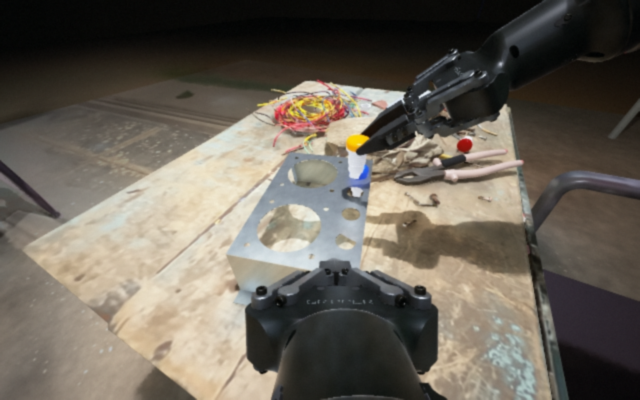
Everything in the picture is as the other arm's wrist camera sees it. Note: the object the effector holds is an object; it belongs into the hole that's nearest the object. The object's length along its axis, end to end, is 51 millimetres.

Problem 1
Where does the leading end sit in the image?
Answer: (355, 175)

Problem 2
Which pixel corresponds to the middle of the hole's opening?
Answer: (355, 192)

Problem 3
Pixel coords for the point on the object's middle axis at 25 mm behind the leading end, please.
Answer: (357, 158)

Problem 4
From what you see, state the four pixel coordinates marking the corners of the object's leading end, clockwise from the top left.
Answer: (352, 171), (361, 173), (358, 180), (349, 178)

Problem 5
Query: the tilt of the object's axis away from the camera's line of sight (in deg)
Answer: 54

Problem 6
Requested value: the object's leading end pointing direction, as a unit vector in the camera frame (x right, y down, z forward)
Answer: [0.02, 0.74, 0.67]

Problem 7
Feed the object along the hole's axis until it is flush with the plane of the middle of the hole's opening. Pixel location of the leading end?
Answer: (354, 191)

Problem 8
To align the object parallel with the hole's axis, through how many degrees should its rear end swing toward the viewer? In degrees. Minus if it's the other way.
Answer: 0

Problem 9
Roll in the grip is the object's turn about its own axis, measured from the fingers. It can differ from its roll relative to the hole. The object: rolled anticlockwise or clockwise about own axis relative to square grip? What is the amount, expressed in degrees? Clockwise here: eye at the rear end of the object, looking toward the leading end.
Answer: Unclear from this view: somewhere between 18° clockwise and 16° anticlockwise. A closer look or another angle would help.
